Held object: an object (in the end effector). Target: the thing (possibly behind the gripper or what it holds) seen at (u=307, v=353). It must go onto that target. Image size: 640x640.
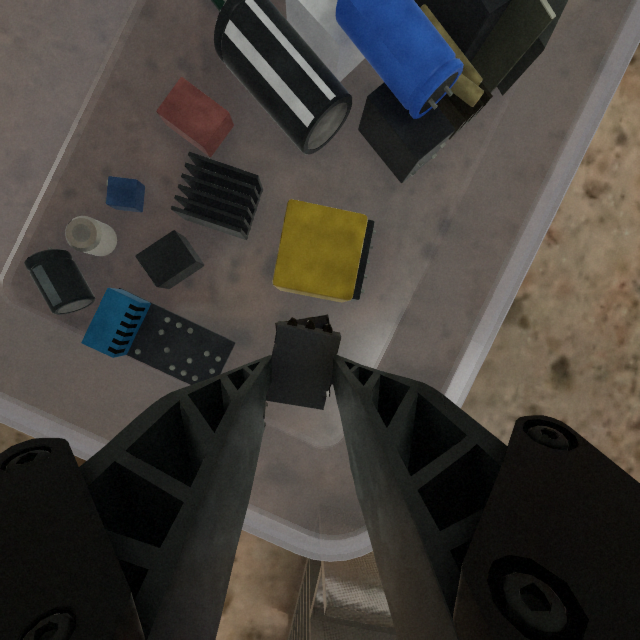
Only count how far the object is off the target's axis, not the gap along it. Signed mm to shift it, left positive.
-1.8 mm
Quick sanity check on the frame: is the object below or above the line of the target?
Below
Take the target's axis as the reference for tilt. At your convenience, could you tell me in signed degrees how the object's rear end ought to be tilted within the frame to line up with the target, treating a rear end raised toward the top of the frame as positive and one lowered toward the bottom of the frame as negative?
+15°
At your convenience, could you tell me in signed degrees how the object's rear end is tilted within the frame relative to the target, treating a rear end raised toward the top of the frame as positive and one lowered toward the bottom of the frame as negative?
-15°
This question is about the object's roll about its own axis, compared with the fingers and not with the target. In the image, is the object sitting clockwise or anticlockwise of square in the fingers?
clockwise
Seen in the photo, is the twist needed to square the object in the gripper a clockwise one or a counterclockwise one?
It's a counterclockwise twist.
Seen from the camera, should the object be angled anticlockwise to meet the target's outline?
Yes
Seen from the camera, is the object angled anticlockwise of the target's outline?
No
